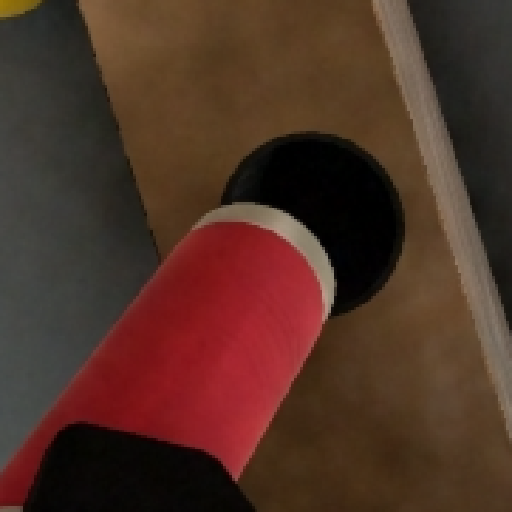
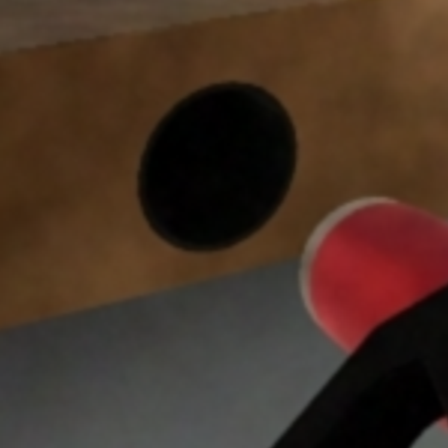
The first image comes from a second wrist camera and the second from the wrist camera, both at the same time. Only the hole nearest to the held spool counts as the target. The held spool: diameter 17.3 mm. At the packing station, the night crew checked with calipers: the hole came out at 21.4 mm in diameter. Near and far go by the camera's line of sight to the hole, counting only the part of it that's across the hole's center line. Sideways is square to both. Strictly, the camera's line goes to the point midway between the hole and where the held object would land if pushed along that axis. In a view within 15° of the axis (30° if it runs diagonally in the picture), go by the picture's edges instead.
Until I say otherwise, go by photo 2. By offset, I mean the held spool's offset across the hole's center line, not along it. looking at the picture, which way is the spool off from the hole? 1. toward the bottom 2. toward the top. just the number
2
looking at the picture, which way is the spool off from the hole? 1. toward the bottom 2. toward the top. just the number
2
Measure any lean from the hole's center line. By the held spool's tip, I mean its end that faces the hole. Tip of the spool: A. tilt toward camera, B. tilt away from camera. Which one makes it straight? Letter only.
A
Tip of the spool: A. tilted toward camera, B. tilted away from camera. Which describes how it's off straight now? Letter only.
B
